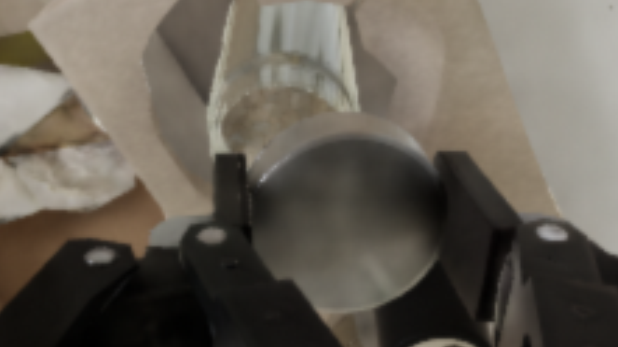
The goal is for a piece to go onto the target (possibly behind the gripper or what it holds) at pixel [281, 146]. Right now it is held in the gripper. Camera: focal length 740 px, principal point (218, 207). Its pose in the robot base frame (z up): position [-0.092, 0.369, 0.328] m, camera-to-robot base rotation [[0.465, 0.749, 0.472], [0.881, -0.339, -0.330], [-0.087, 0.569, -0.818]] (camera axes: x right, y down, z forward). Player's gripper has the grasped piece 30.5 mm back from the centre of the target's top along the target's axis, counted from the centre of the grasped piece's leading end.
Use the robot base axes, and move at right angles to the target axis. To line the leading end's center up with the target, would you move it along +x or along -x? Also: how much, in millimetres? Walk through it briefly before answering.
Move right ≈ -13.4 mm, along [0.39, 0.92, 0.00]
Move farther from the camera ≈ 2.3 mm, along [0.92, -0.39, 0.00]
x: -13.4 × 0.39 + 2.3 × 0.92 = -3.1 mm
Final answer: -x, 3.1 mm

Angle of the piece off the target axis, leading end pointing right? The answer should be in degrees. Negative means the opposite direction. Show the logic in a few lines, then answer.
Leading end at (337, 202)
10 mm back along its center line: (344, 222)
If it were straight, that would be at (339, 228)
The difference has a component of 5.4 px right
At about 4.62 px/mm, that's 5.4 / 4.62 = 1.2 mm
Its tail end leans asin(1.2 / 10) = 7° that way, so its leading end points left
Final answer: -7

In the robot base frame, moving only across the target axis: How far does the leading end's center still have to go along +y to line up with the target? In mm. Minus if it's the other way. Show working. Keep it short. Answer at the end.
Move right ≈ -13.4 mm, along [0.39, 0.92, 0.00]
Move farther from the camera ≈ 2.3 mm, along [0.92, -0.39, 0.00]
y: -13.4 × 0.92 + 2.3 × -0.39 = -13.2 mm
Final answer: -13.2

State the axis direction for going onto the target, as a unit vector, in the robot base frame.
[0.00, 0.00, -1.00]

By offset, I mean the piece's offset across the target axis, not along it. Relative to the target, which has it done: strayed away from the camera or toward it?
toward

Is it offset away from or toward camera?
Toward

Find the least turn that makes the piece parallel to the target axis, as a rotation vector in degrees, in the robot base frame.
[9, 5, 0]

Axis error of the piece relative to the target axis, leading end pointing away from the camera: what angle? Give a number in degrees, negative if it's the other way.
+8

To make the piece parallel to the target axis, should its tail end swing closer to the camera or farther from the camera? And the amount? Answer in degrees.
Farther, 8 degrees

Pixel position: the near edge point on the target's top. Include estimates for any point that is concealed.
(278, 79)

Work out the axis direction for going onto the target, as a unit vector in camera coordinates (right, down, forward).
[0.09, -0.57, 0.82]

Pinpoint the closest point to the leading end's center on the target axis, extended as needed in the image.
(279, 212)

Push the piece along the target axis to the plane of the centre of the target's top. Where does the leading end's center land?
(332, 137)
